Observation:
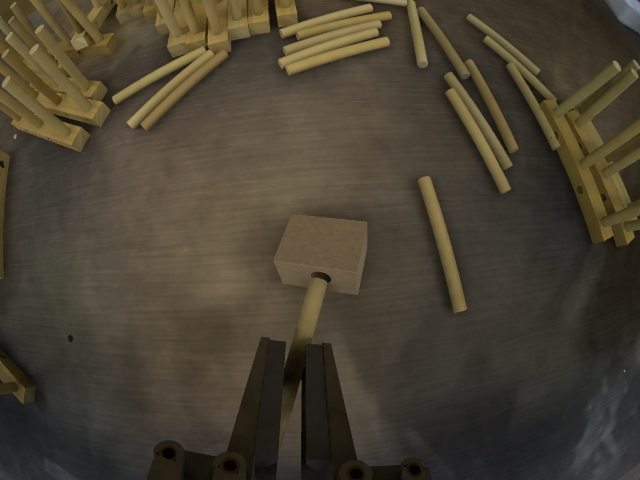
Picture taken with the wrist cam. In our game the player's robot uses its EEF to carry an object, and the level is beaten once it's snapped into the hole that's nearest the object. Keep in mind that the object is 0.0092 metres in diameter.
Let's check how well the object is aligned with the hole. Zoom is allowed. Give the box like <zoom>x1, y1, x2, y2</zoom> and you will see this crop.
<zoom>260, 270, 360, 370</zoom>
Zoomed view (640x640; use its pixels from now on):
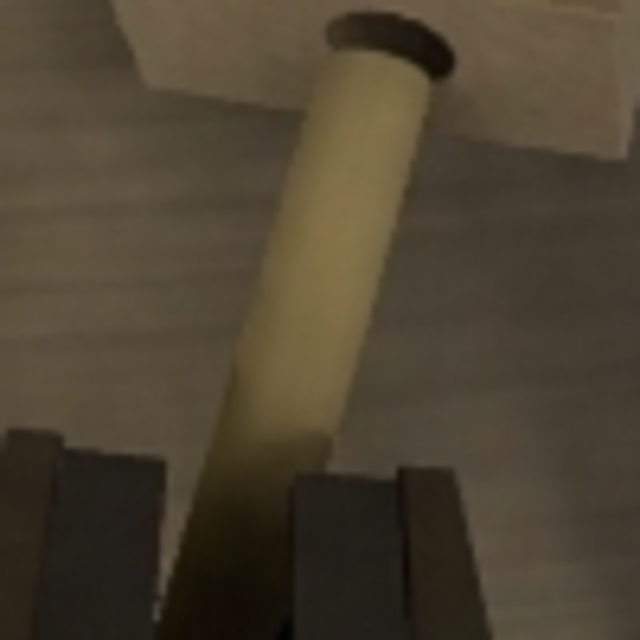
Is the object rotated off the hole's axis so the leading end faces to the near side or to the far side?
near side
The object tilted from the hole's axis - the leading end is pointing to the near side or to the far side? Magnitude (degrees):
near side, 8°
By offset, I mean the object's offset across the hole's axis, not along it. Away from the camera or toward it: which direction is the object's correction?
Toward the camera.
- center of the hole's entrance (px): (390, 48)
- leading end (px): (379, 69)
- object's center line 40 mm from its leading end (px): (246, 531)
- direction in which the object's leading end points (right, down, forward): [0.25, -0.84, 0.47]
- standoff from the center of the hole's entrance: 0.0008 m
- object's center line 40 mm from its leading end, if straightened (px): (249, 517)
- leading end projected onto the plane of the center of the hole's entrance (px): (381, 61)
